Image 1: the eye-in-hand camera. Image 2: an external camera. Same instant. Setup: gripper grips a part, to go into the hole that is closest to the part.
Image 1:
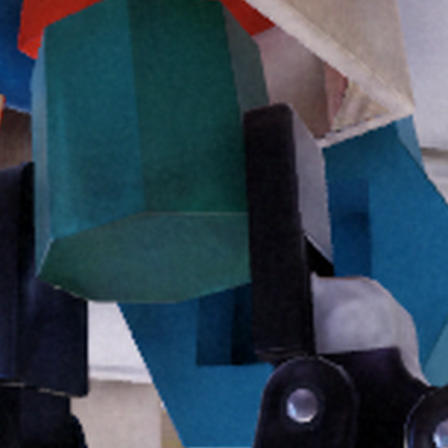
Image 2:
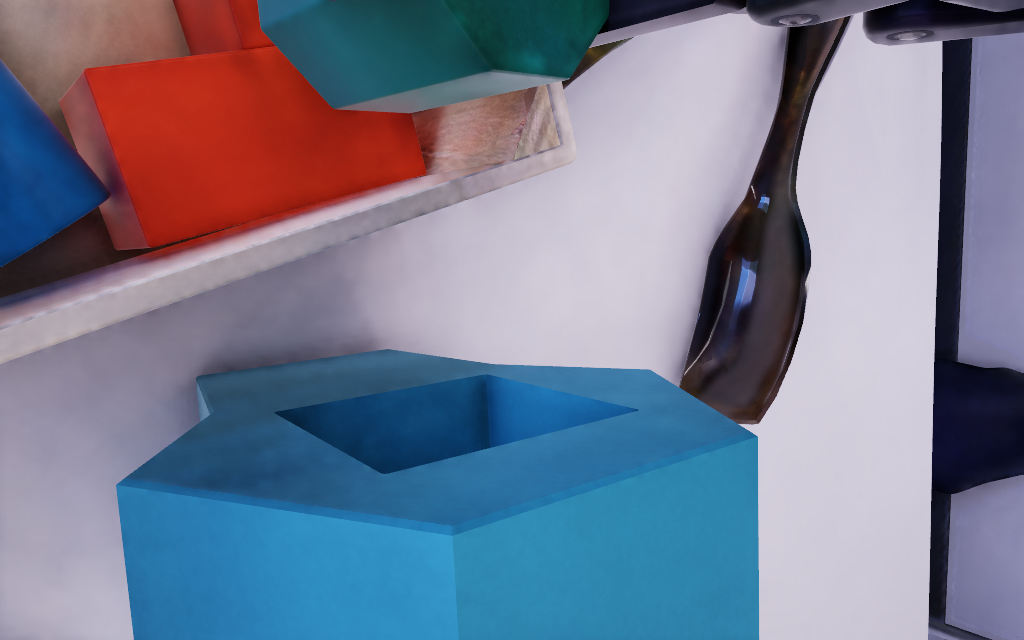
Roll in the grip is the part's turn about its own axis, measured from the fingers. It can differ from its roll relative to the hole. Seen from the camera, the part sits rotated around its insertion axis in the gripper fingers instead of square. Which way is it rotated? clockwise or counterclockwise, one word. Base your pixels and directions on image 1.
counterclockwise

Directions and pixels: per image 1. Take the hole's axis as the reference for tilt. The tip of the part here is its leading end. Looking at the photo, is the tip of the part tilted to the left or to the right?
To the right.

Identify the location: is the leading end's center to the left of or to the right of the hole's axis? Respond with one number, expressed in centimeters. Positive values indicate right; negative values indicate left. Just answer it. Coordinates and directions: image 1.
+0.2

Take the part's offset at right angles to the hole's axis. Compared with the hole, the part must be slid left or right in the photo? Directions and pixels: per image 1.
Left

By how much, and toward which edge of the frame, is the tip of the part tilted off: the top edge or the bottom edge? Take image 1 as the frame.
2° toward the top edge

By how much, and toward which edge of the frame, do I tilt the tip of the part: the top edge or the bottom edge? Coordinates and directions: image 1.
2° toward the bottom edge

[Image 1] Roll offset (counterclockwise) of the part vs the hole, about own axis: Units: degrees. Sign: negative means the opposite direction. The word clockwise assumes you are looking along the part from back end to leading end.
+10

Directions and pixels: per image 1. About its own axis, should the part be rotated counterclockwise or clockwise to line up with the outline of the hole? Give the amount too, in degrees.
clockwise, 10°
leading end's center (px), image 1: (205, 194)
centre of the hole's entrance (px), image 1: (282, 273)
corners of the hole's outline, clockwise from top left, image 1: (203, 199), (368, 176), (373, 356), (195, 367)
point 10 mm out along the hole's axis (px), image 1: (267, 260)
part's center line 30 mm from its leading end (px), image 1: (120, 131)
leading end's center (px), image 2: (442, 95)
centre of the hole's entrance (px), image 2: (448, 411)
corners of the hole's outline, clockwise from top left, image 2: (272, 412), (486, 374), (640, 410), (383, 474)
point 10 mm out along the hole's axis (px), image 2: (444, 350)
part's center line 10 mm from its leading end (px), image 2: (438, 28)
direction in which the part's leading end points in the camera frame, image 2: [0.06, 0.98, 0.17]
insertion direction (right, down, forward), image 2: [0.05, 0.99, 0.11]
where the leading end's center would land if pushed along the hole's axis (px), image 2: (460, 408)
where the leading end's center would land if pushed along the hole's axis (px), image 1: (292, 271)

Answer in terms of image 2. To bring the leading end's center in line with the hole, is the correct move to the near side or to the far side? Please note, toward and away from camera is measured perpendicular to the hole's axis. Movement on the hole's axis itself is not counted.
near side

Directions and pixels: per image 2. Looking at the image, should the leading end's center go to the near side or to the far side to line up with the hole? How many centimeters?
near side, 0.1 cm
